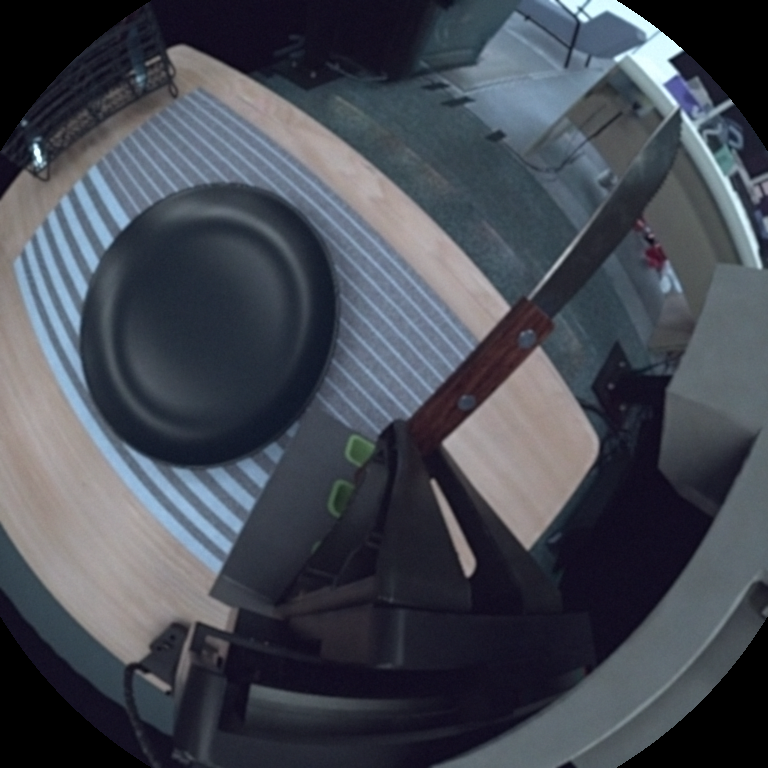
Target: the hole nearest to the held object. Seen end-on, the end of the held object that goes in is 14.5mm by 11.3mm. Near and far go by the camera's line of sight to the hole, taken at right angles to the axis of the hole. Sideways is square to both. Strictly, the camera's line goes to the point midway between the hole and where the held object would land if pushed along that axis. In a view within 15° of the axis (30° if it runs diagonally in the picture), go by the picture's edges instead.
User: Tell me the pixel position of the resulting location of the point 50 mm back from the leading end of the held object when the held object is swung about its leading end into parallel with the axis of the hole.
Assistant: (439, 410)

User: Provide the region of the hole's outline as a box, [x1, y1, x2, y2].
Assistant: [330, 481, 377, 530]

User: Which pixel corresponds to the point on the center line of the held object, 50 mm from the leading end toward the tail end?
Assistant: (439, 417)

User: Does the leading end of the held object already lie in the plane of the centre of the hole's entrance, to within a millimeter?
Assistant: No

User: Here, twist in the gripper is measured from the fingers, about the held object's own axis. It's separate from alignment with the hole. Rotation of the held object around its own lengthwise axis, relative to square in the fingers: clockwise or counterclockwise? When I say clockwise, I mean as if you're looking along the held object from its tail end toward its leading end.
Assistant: Counterclockwise

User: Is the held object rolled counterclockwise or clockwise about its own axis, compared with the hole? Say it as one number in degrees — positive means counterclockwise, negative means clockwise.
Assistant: 13.0

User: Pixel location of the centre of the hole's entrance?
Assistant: (355, 505)

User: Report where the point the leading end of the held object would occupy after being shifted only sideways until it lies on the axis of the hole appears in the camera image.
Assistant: (363, 498)

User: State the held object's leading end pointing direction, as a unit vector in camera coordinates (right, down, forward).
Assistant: [-0.54, 0.67, 0.52]

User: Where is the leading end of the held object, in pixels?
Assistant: (366, 485)

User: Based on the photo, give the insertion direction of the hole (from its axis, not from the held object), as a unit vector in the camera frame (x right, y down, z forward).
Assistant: [-0.54, 0.71, 0.45]

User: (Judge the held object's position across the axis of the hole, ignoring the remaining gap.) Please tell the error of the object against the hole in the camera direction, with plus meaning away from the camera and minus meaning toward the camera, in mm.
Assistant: +7.0 mm

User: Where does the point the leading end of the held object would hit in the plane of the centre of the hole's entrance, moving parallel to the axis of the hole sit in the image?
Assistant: (359, 493)

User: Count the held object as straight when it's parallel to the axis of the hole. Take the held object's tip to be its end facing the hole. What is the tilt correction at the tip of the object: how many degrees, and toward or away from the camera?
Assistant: 4.2° toward the camera

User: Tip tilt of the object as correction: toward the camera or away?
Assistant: As correction, the tip should be tilted 4.2° toward the camera.
